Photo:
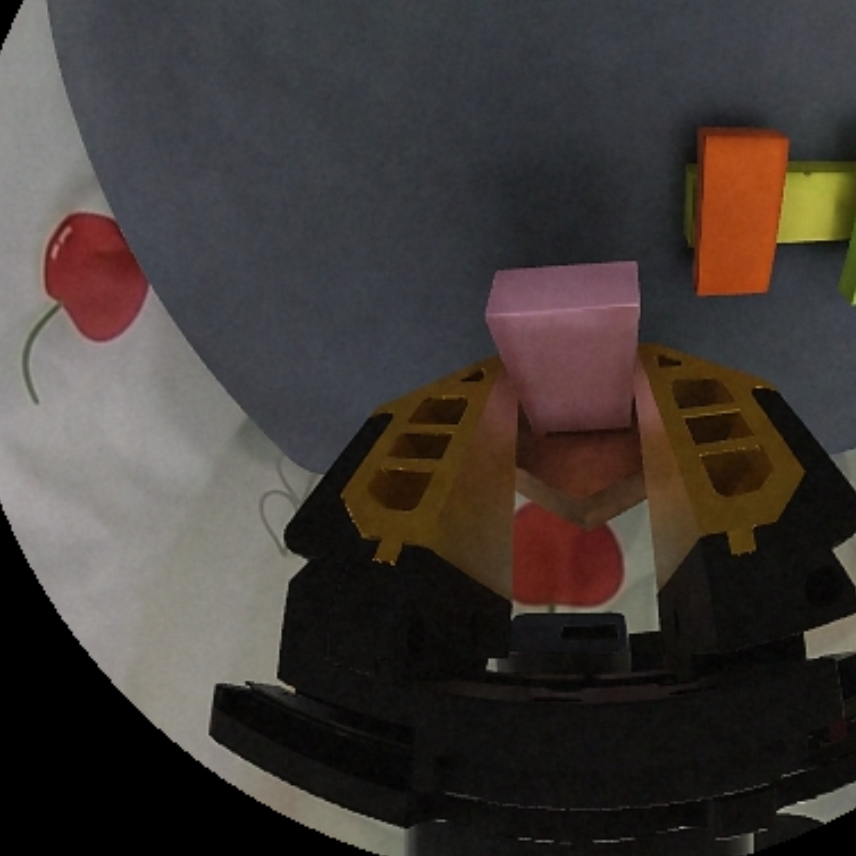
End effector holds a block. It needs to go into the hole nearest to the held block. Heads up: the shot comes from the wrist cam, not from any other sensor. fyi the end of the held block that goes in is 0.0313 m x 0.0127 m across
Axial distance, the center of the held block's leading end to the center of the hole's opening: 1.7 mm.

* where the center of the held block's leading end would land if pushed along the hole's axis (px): (583, 417)
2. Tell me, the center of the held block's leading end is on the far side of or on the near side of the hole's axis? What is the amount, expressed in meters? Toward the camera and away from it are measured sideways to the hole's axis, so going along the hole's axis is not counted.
0.000 m
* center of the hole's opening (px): (583, 417)
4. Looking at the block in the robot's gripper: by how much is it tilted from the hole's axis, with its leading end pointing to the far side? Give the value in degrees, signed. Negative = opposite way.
11
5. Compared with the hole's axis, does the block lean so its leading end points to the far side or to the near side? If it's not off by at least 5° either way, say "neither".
far side
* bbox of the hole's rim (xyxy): [531, 398, 635, 436]
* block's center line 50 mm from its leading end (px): (569, 322)
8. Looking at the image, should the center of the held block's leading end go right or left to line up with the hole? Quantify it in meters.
0.000 m
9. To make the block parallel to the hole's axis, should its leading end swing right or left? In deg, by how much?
0°
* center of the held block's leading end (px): (582, 414)
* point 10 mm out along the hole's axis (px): (581, 399)
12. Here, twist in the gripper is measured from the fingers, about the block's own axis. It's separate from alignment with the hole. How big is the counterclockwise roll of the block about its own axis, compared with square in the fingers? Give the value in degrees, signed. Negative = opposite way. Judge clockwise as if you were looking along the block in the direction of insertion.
0
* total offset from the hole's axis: 0.000 m
